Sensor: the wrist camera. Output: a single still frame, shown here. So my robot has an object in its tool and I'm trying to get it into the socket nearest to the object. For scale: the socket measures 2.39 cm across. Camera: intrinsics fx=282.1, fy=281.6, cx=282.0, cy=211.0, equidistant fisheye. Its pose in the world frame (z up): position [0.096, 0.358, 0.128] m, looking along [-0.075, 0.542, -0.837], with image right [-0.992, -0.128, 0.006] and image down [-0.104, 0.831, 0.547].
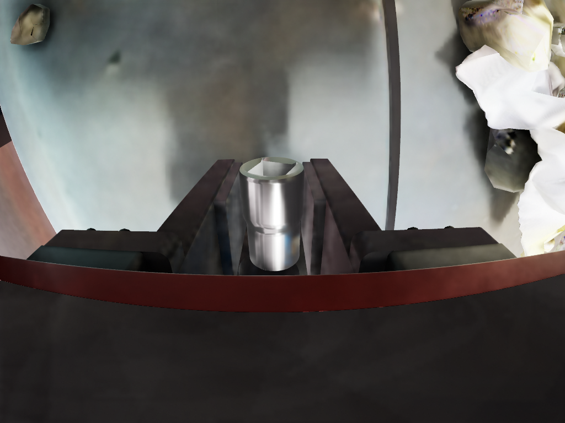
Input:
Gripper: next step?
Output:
Tilt the object's tail end 8° right and 3° towards the camera, pivoting on its leading end. Shift the object 1 mm left and 6 mm towards the camera. Then slide it straight in.
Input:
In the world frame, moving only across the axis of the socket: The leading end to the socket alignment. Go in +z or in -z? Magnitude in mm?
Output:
+z, 6 mm
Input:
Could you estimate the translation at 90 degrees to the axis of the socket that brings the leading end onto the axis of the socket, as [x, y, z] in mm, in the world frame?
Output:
[1.7, 0.0, 5.6]
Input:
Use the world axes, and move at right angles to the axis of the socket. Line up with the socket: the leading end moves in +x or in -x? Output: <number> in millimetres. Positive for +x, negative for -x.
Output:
2
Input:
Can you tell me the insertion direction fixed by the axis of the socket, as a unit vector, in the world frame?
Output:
[0.00, 1.00, 0.00]
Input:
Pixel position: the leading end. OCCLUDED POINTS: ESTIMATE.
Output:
(274, 256)
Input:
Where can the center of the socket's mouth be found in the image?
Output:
(269, 271)
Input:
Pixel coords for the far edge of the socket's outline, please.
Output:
(272, 251)
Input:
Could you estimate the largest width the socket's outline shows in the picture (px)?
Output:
61 px
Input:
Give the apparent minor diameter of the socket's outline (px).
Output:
43 px
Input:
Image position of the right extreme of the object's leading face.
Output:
(299, 256)
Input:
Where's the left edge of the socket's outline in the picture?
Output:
(239, 266)
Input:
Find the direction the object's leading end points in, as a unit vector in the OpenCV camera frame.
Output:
[0.01, 0.87, 0.49]
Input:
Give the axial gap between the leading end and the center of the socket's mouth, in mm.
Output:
3 mm
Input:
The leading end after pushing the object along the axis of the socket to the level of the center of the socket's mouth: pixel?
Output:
(273, 261)
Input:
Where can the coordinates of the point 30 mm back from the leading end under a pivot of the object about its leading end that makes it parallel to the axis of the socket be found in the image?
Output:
(284, 190)
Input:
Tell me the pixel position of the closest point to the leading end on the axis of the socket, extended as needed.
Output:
(270, 265)
